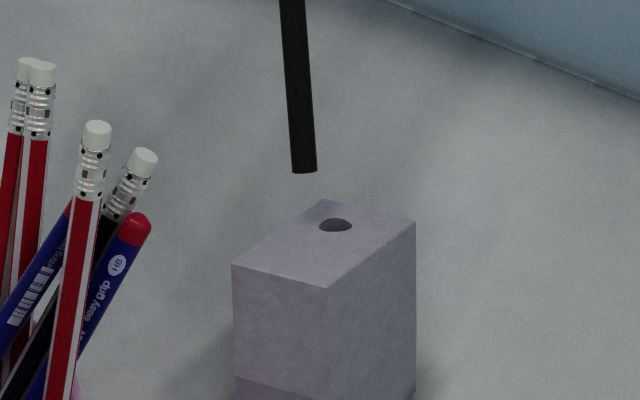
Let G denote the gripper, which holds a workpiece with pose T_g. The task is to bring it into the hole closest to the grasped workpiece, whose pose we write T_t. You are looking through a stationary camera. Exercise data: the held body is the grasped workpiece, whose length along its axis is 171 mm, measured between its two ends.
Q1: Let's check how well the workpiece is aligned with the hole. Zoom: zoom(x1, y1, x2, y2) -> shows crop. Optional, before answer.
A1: zoom(170, 30, 400, 260)
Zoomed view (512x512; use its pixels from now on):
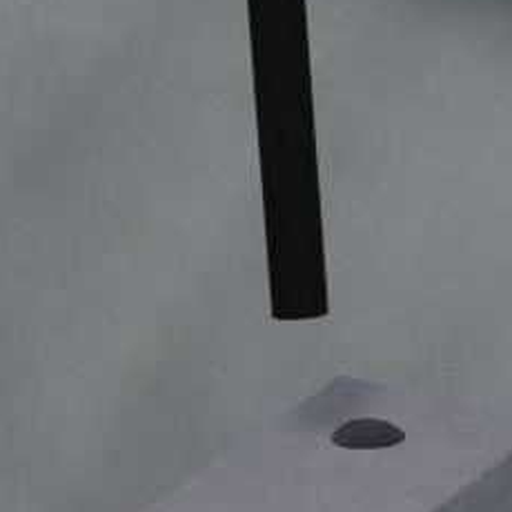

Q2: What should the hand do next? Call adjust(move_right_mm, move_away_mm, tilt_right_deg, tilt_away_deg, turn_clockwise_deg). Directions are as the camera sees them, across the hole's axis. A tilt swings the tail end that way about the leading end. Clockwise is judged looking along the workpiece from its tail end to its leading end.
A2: adjust(8.2, 0.6, 3, -9, 0)
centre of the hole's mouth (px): (367, 434)
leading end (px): (299, 312)
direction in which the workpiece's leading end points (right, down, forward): [0.07, 0.96, 0.27]

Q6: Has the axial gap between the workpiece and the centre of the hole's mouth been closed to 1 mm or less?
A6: no
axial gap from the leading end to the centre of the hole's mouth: 17.4 mm
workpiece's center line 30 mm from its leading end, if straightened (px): (294, 90)
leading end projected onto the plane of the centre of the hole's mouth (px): (303, 438)
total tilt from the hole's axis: 9°
